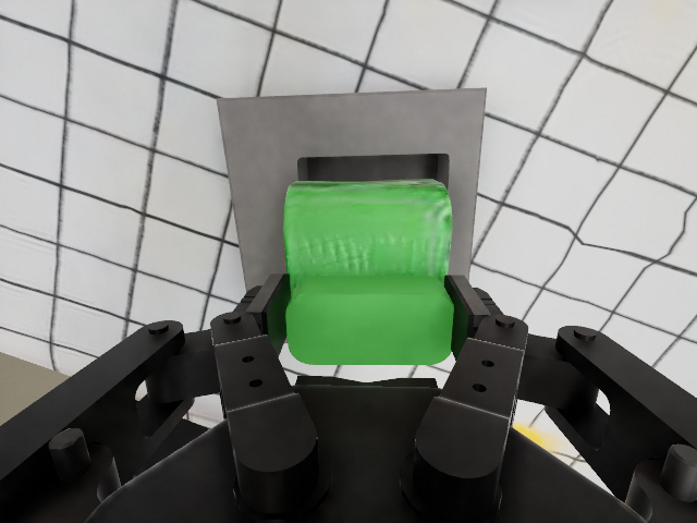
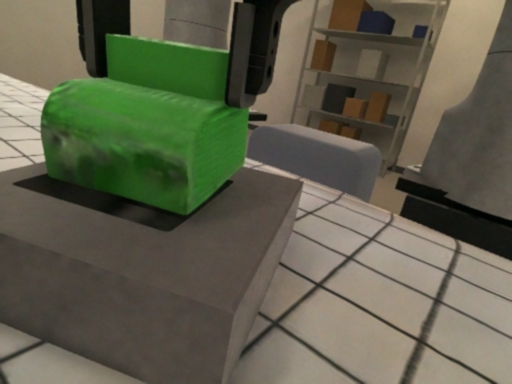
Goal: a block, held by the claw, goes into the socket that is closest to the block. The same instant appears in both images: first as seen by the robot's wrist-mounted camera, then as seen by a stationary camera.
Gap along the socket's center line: 0.46 cm
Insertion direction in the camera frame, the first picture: [0.05, -0.39, 0.92]
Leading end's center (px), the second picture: (159, 170)
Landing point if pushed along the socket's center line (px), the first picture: (364, 244)
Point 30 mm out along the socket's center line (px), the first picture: (373, 250)

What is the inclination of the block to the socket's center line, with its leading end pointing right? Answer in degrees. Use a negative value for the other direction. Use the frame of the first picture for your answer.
-1
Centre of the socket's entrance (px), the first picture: (372, 228)
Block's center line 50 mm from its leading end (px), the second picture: (160, 56)
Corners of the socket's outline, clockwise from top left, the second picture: (8, 183), (123, 152), (235, 181), (170, 233)
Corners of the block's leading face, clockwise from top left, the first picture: (293, 180), (435, 178), (429, 308), (301, 308)
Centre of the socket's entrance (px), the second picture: (140, 182)
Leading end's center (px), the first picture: (364, 247)

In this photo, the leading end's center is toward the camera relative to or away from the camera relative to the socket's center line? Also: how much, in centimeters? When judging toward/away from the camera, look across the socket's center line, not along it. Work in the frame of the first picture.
Away, 0.81 cm
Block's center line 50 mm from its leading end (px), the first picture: (365, 285)

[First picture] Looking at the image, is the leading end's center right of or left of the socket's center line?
Left

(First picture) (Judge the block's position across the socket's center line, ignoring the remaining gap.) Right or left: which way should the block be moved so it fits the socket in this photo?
right

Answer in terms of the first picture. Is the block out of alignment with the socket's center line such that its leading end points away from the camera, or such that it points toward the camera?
Away

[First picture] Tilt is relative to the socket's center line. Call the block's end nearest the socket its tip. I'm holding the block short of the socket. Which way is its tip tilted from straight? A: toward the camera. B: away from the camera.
B
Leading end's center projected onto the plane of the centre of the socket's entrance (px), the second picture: (158, 180)

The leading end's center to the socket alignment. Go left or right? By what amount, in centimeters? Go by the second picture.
Left, 0.78 cm

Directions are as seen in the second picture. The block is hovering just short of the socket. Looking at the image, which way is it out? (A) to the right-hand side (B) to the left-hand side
A
